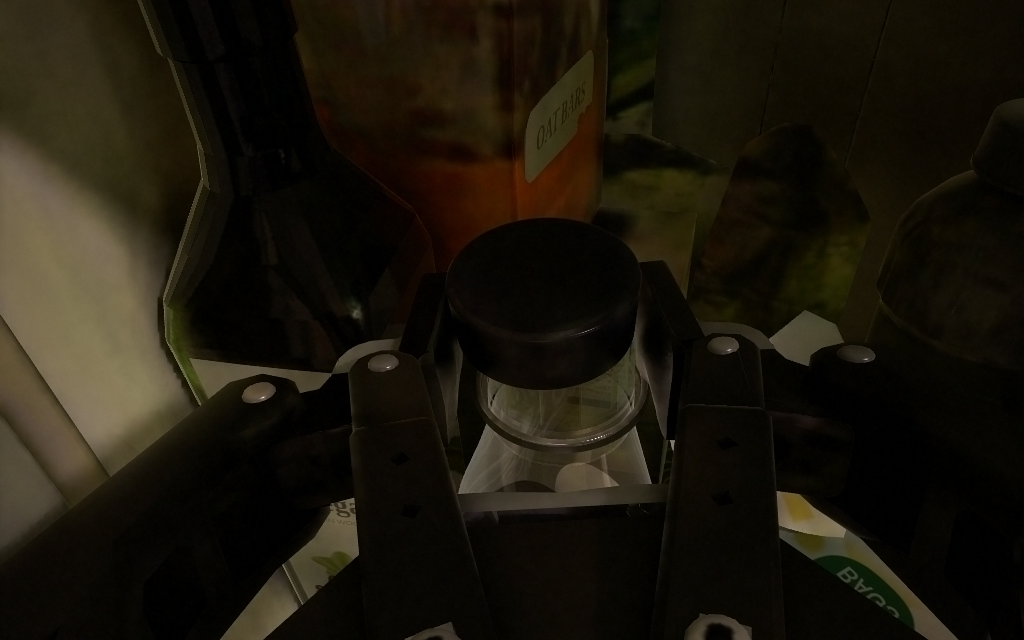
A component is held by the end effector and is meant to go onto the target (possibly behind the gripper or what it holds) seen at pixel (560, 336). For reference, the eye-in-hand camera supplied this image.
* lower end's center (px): [545, 325]
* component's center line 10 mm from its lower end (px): [542, 290]
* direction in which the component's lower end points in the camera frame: [0.09, 0.74, 0.67]
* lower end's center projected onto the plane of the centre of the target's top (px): [545, 338]
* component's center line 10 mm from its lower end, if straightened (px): [544, 288]

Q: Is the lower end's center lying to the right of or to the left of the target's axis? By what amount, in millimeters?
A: 3.3 mm left

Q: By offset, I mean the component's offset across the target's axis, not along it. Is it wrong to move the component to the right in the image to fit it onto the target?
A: No

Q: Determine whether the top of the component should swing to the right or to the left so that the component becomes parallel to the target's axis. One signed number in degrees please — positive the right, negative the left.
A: +2

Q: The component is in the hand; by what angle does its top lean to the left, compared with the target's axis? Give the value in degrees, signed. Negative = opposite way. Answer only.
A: +2

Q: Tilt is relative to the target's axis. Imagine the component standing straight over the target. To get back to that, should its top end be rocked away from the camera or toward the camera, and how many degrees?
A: Away from the camera, 3 degrees.

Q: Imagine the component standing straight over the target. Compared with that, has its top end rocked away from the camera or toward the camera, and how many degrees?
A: Toward the camera, 3 degrees.

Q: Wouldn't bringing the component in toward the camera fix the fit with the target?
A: No

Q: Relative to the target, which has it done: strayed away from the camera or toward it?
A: toward
